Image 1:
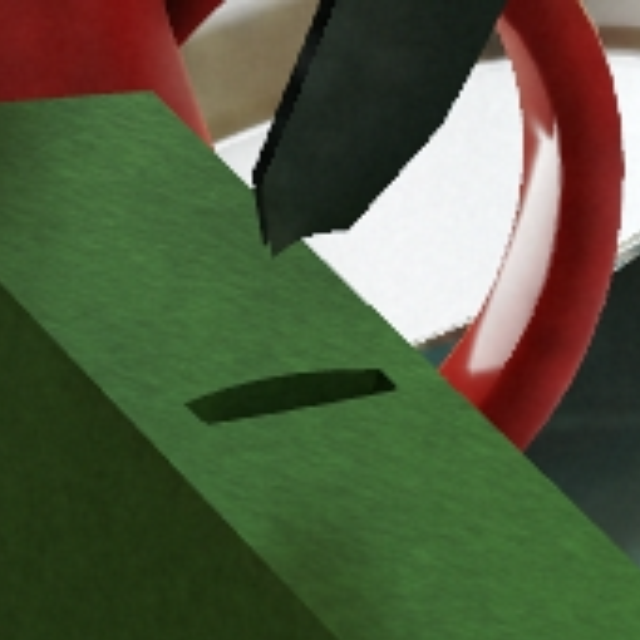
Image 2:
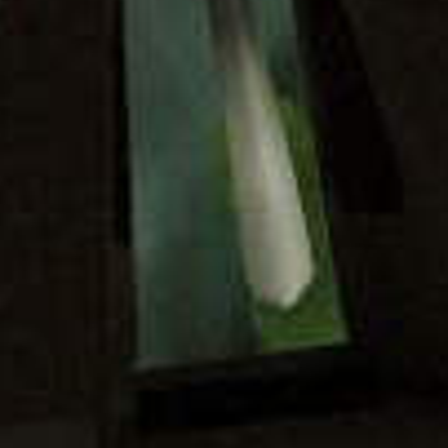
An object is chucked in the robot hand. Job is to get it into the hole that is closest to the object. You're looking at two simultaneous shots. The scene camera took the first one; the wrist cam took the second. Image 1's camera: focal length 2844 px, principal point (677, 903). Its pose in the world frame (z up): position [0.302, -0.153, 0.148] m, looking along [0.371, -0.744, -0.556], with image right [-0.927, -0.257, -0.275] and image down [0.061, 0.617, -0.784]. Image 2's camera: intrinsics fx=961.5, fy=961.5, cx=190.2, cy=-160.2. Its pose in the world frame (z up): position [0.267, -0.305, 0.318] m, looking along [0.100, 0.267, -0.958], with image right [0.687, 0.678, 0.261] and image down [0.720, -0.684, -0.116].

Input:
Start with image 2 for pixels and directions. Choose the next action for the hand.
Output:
Swing the object's back end 6° to the left and 18° toward the bottom of the picture, pivoting on its leading end. Shift the object 1.9 mm to the right and 7.5 mm toward the top of the picture. Then slide it straight in.
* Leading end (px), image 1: (303, 235)
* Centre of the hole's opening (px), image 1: (291, 392)
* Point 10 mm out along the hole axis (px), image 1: (341, 256)
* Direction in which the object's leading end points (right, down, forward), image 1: [-0.41, 0.43, 0.81]
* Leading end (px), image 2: (286, 304)
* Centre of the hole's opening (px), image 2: (297, 273)
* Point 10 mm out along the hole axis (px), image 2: (290, 268)
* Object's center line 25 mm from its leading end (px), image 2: (277, 256)
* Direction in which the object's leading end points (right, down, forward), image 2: [0.15, 0.74, 0.65]
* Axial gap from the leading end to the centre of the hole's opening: 6.3 mm
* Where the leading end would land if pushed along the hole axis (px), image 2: (291, 306)
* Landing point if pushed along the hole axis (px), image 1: (273, 319)
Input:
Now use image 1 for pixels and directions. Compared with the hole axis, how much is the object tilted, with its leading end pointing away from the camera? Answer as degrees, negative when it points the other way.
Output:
19
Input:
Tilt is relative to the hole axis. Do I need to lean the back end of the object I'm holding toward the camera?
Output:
No.
